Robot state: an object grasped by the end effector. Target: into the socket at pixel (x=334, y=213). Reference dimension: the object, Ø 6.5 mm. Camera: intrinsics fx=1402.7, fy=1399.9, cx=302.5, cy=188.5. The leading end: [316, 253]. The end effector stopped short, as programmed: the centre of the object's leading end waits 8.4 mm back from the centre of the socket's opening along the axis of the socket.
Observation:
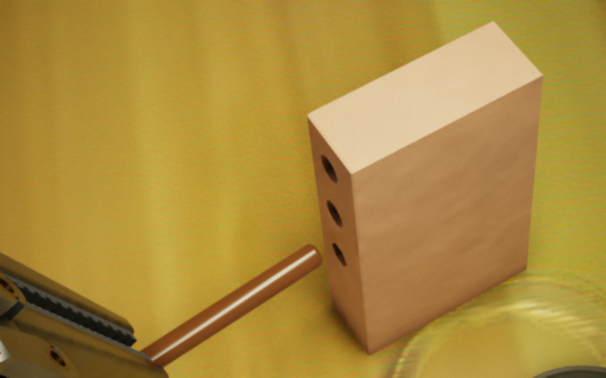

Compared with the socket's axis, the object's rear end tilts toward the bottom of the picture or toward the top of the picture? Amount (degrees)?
down, 5 degrees

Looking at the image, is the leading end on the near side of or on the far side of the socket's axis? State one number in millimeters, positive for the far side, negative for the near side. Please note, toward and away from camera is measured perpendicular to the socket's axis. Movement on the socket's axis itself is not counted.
1.2

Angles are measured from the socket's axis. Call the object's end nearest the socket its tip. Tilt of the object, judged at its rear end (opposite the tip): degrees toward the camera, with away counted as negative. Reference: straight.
4°

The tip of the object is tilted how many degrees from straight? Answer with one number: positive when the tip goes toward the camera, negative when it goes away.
-4°

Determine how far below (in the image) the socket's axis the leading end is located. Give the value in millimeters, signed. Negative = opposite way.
6.6

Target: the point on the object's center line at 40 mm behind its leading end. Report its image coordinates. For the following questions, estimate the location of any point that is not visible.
[181, 340]

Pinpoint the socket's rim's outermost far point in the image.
[331, 215]

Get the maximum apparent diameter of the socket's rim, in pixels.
31 px

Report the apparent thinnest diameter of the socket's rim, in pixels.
7 px

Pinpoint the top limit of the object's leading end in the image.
[309, 241]

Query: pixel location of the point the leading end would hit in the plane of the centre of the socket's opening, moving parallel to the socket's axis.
[345, 237]

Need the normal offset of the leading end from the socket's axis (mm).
6.7 mm
